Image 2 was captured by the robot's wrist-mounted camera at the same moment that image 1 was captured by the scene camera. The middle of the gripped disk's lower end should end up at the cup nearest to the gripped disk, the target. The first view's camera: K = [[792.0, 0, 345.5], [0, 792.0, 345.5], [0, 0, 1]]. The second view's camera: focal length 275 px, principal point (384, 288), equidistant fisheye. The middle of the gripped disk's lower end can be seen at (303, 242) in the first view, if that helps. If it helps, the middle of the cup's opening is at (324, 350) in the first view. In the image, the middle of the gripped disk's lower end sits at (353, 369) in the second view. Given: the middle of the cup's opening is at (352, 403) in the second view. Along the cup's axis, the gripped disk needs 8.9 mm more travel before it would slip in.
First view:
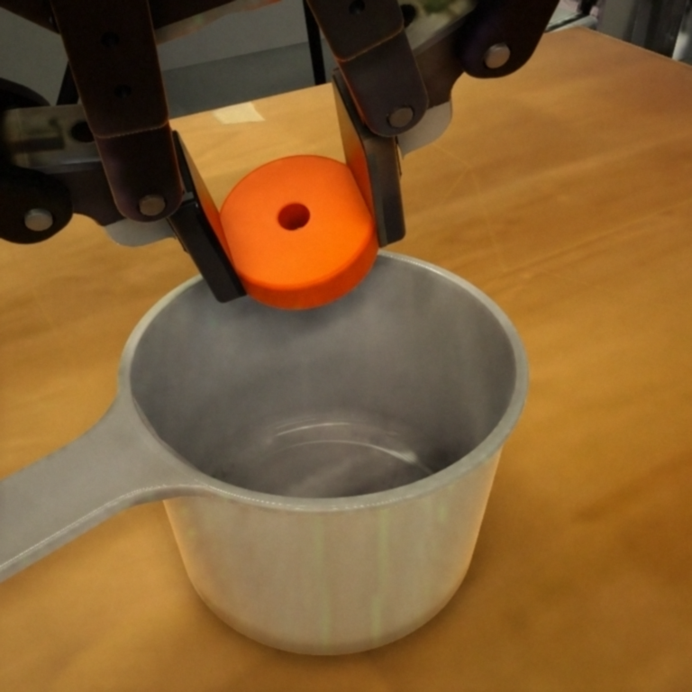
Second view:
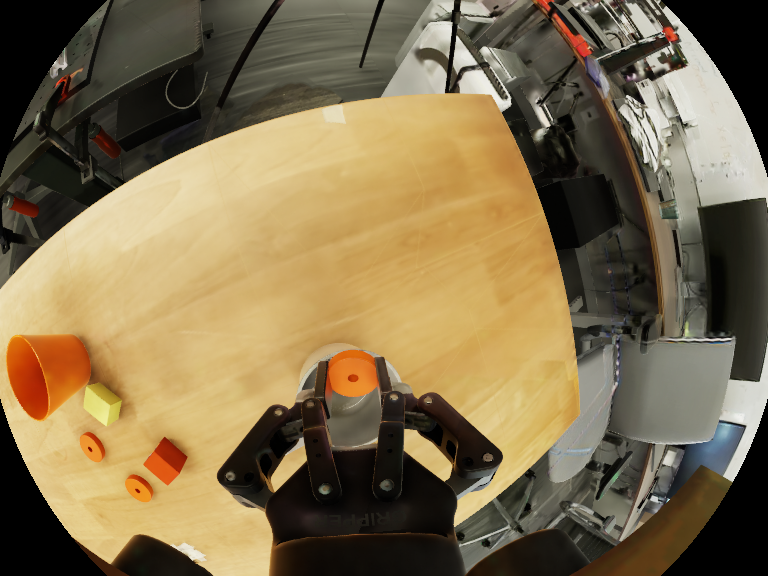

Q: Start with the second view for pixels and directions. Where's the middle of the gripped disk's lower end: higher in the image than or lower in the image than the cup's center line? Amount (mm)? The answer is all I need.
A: higher, 30 mm

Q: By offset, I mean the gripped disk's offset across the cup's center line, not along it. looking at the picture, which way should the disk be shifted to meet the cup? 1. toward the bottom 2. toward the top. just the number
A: 1

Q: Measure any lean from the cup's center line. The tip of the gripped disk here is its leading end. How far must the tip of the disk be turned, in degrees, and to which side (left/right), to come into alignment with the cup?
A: 11.8 degrees, left

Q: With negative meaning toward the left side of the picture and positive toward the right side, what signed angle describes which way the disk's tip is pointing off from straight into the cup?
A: +11.8°

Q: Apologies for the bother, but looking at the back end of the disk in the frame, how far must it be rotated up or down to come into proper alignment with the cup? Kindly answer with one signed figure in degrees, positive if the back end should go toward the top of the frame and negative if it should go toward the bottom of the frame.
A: +23.1°

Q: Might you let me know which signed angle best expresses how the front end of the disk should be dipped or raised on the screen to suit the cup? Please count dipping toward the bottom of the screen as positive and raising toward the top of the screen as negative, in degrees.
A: +23.1°

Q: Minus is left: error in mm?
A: -1 mm
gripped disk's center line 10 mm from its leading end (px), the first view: (294, 217)
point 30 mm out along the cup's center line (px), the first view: (321, 228)
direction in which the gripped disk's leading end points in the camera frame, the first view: [0.14, 0.44, 0.89]
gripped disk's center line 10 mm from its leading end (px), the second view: (353, 378)
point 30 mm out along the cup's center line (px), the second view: (362, 419)
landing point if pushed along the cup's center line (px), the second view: (350, 366)
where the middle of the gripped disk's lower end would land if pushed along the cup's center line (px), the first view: (304, 273)
